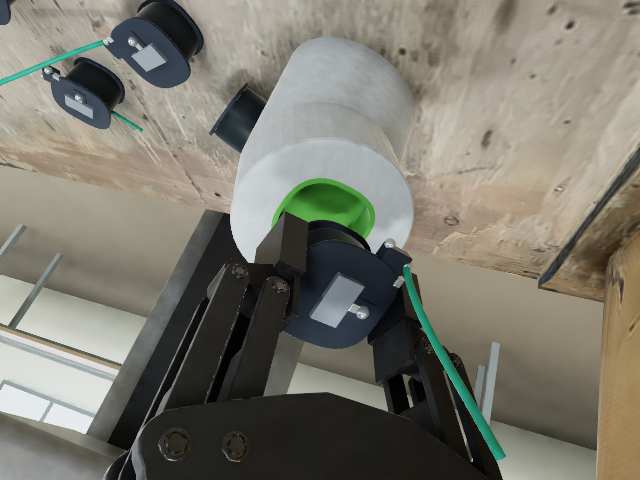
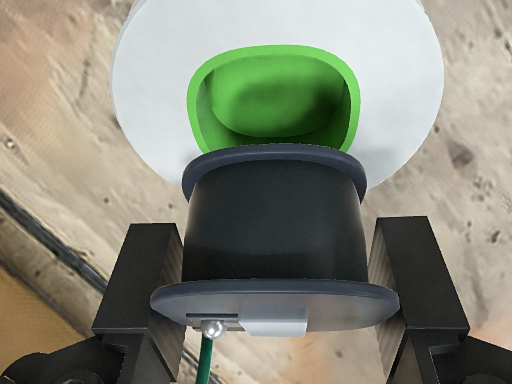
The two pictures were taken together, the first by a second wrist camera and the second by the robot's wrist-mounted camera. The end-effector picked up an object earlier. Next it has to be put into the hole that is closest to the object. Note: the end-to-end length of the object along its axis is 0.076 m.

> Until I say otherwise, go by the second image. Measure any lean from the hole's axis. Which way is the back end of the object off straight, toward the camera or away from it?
Away from the camera, by 12°.

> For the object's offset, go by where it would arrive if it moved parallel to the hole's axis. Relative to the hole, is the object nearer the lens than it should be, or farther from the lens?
Nearer

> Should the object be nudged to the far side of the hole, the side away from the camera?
Yes

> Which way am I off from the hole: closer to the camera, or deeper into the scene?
Closer to the camera.
